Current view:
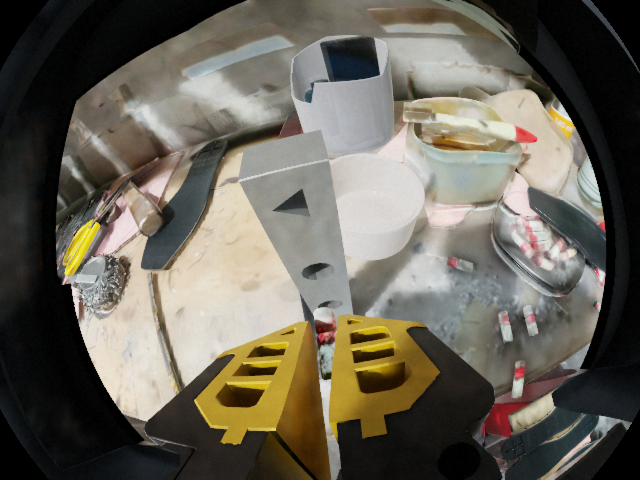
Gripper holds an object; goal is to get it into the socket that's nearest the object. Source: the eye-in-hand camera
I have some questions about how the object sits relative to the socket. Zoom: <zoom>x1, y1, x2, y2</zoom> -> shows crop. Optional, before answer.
<zoom>210, 240, 390, 420</zoom>
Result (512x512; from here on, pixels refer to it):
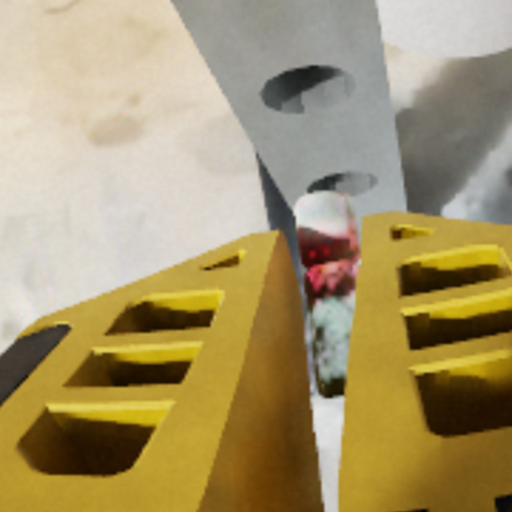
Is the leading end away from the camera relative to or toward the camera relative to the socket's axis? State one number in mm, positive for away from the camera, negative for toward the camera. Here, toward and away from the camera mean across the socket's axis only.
3.8
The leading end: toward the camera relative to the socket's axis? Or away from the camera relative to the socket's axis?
away
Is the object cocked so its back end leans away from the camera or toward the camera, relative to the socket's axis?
away
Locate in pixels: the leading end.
(322,197)
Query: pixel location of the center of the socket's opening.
(308,91)
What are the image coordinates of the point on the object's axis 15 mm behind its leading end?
(336,300)
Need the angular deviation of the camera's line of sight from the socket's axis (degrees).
61
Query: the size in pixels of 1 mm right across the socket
6.8
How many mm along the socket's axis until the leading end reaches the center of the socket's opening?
15.5 mm
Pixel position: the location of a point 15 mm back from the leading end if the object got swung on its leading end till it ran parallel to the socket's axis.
(337,298)
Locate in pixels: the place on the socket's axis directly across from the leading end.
(322,187)
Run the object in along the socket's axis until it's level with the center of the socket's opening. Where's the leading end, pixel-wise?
(309,103)
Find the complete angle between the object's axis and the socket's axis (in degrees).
5
